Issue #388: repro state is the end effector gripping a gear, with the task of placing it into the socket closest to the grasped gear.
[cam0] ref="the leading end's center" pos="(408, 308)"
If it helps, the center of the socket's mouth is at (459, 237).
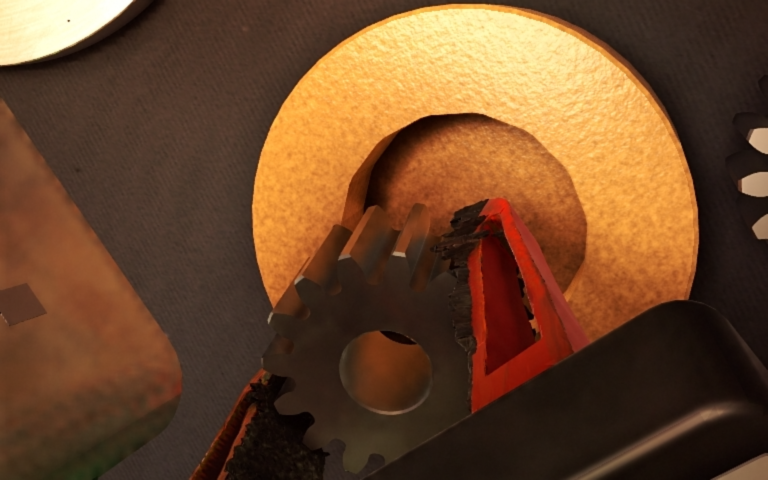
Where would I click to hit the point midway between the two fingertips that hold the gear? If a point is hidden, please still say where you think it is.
(405, 317)
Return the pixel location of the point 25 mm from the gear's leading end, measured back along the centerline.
(386, 372)
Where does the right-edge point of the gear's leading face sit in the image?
(521, 313)
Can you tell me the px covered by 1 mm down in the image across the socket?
5.1
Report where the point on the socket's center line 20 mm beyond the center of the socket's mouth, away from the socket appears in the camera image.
(437, 265)
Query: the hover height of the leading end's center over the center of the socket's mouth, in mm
6 mm
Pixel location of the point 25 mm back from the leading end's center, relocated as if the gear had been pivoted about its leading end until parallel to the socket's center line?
(370, 356)
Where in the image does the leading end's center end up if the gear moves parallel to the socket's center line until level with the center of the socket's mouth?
(416, 297)
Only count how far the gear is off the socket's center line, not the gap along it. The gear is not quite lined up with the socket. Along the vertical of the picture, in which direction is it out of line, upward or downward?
Downward
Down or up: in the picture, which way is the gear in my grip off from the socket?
down
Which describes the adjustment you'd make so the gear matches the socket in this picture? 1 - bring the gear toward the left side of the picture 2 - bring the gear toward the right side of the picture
2
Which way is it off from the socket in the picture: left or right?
Left
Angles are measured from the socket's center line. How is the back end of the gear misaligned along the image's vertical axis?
Tilted down
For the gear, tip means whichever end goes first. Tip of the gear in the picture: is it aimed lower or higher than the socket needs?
higher
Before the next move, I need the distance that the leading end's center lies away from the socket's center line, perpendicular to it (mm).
15 mm
